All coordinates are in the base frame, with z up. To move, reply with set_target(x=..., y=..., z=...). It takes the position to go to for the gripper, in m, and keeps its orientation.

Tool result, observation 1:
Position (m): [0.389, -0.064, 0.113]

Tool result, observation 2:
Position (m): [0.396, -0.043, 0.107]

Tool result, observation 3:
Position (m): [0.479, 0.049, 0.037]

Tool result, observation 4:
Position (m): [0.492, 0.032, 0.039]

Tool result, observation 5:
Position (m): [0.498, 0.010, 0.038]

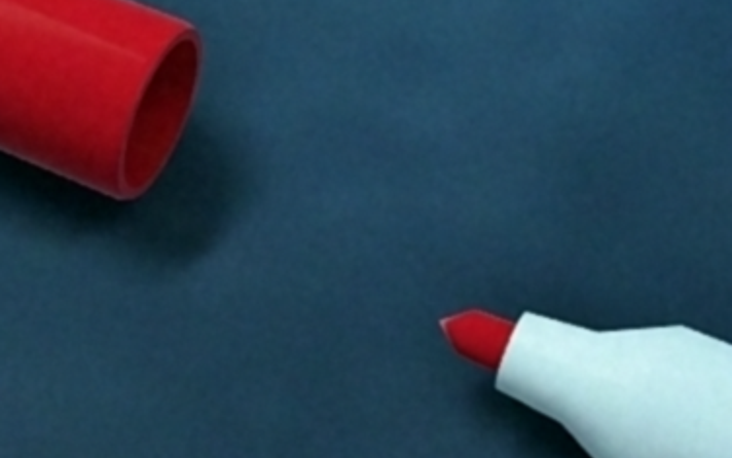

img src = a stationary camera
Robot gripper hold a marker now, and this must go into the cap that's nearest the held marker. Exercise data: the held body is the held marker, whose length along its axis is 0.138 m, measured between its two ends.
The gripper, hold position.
set_target(x=0.498, y=0.010, z=0.038)
